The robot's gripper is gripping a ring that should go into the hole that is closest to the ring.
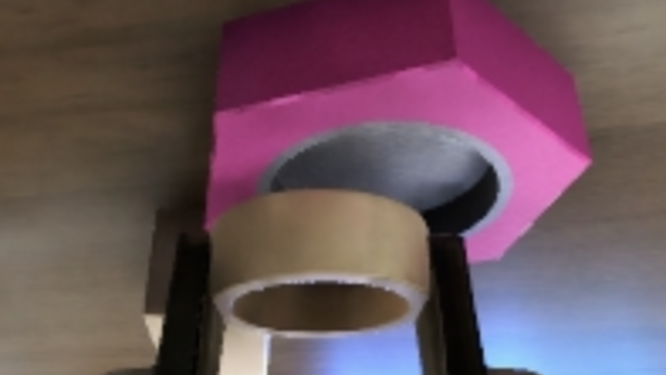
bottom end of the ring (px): (319, 235)
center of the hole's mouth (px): (382, 200)
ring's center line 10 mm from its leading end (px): (320, 285)
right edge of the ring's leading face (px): (427, 232)
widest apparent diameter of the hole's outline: 231 px
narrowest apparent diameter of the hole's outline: 122 px
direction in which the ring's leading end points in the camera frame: [-0.02, -0.94, 0.35]
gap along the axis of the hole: 5.6 mm
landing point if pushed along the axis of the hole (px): (319, 210)
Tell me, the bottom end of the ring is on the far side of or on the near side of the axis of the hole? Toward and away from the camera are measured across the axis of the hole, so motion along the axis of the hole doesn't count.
far side
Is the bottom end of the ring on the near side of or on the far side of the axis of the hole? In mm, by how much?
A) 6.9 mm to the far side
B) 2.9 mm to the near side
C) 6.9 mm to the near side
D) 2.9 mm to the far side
D
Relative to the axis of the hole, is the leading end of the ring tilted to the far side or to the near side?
near side
